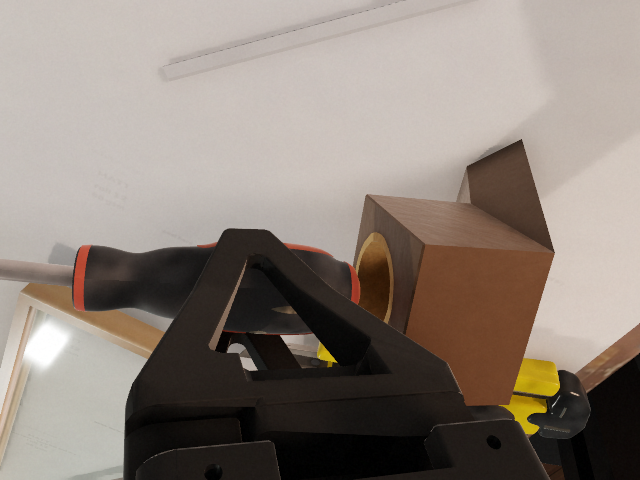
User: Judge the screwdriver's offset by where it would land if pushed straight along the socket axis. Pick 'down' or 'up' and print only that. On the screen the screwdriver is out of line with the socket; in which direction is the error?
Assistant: down
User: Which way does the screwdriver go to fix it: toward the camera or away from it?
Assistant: Away from the camera, 3 mm.
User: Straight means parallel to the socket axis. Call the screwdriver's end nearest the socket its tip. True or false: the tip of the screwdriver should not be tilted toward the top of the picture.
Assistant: False
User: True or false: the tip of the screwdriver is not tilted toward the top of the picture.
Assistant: True
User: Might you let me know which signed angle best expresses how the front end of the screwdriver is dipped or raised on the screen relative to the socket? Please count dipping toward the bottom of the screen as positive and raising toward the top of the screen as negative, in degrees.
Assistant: +2.0°
